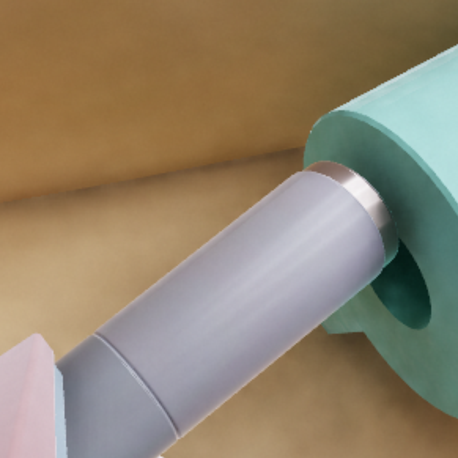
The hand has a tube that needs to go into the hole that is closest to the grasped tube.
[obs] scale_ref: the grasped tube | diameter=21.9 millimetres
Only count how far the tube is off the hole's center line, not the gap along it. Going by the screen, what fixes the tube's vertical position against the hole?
Bring it lower

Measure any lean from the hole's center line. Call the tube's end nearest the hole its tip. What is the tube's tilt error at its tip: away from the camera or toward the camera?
The tip is off by 8.5° away from the camera.

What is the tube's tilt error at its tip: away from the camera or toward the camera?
The tip is off by 8.5° away from the camera.

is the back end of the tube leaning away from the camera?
no

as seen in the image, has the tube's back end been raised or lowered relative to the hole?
it's been lowered.

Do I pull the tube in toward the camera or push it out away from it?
Push it out away from the camera, 8.8 mm.

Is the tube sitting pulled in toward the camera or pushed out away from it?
Pulled in toward the camera, 8.8 mm.
